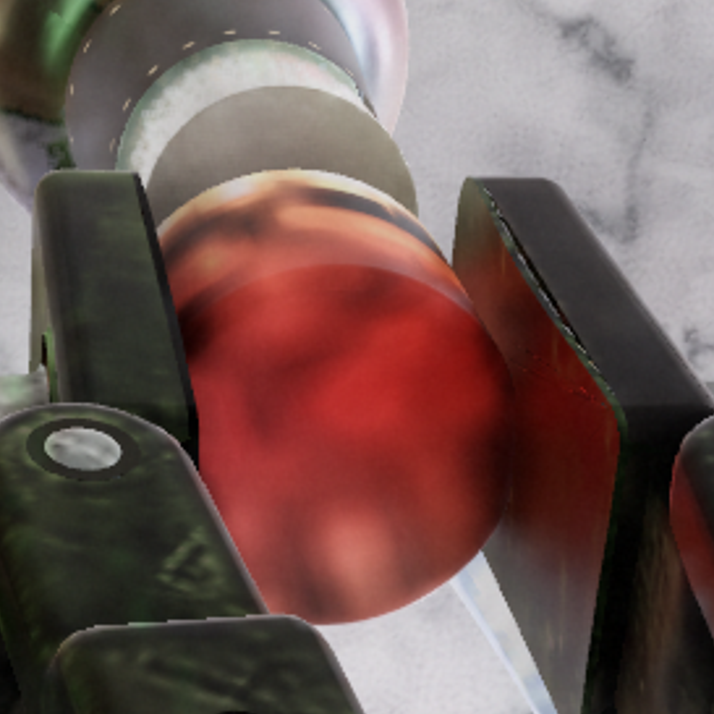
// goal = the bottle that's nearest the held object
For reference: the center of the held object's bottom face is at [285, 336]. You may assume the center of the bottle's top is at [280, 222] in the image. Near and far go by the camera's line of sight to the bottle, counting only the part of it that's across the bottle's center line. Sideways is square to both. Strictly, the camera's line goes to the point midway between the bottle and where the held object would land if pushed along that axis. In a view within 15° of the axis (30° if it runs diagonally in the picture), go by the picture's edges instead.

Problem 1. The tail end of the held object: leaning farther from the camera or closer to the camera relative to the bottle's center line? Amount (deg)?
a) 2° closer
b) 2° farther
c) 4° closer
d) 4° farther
d
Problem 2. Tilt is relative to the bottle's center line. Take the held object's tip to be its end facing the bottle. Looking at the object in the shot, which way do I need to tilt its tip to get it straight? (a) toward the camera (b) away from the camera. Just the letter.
b
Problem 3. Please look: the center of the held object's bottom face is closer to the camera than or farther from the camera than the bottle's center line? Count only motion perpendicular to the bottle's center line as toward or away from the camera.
Farther
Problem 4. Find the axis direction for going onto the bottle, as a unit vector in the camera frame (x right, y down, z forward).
[-0.01, -0.20, 0.98]
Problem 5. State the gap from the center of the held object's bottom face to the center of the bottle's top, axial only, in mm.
13.2 mm
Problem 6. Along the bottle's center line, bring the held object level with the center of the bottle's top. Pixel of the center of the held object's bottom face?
[261, 287]
